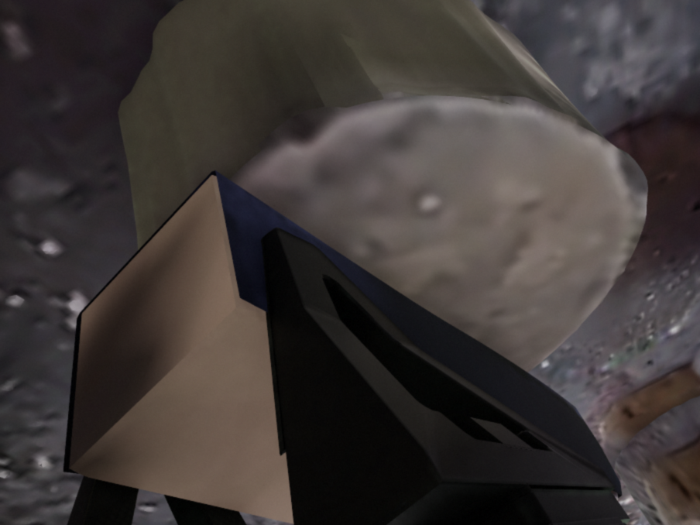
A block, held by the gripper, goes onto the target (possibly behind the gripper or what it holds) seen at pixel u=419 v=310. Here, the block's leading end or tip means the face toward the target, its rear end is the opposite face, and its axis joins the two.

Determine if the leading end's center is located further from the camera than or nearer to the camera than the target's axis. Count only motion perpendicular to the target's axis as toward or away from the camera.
further
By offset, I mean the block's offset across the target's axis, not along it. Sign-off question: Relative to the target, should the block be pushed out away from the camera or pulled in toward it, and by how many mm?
In toward the camera, 3.2 mm
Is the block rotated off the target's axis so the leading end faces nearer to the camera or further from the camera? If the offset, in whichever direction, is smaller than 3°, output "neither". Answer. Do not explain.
further
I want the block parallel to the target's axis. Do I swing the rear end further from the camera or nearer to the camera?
further
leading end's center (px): [391, 369]
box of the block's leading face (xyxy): [78, 161, 574, 474]
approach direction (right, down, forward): [-0.33, -0.71, 0.62]
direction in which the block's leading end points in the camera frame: [-0.31, -0.63, 0.71]
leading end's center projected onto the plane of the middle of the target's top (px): [377, 334]
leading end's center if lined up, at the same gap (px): [435, 344]
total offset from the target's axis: 17.3 mm
